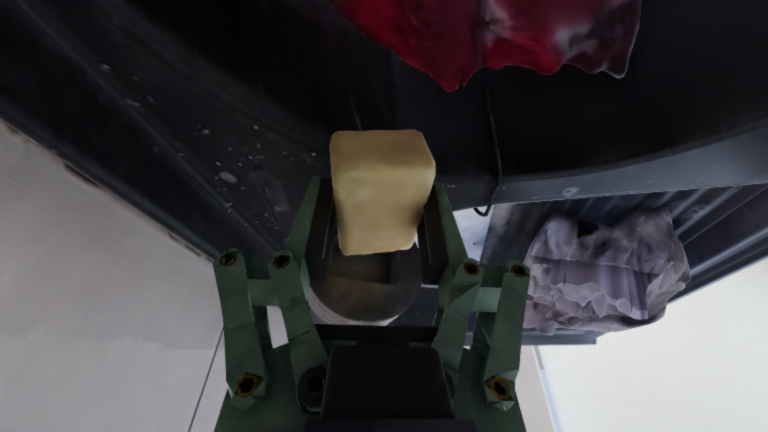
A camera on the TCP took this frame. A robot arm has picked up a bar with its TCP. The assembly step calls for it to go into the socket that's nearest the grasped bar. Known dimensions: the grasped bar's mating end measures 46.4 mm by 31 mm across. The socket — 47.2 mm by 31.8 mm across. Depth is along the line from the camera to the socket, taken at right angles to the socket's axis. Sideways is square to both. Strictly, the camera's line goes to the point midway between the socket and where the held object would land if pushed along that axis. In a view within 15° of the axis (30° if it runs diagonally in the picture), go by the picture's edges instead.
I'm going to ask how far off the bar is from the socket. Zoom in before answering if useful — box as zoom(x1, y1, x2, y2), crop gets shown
zoom(250, 110, 490, 350)
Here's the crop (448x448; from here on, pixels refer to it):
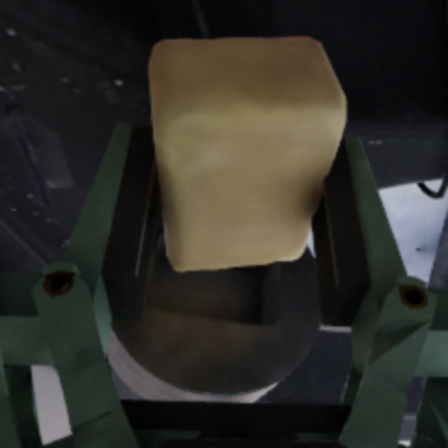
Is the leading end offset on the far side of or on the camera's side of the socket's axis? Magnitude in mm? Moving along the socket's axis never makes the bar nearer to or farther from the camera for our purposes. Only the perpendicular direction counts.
Far side, 8.8 mm
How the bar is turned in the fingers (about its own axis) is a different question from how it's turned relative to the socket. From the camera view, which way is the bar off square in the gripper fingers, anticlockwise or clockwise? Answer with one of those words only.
anticlockwise
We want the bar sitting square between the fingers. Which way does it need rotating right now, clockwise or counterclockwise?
It needs rotating clockwise, by 10°.
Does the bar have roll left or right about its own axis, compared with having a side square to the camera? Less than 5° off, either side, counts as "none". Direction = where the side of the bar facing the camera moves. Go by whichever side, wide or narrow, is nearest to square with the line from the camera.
Right
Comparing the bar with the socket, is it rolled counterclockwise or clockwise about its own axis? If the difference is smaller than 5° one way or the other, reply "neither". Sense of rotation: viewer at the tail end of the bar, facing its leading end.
Counterclockwise
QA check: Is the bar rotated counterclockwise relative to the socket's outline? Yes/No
Yes
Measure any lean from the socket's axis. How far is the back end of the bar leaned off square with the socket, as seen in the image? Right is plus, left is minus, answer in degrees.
-12°
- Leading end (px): (232, 234)
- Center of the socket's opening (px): (218, 277)
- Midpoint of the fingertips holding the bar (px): (237, 153)
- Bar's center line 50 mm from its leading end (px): (243, 133)
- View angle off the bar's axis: 34°
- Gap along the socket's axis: 15.3 mm
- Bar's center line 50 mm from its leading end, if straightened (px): (279, 145)
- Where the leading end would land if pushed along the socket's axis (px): (221, 255)
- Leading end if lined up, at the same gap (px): (229, 258)
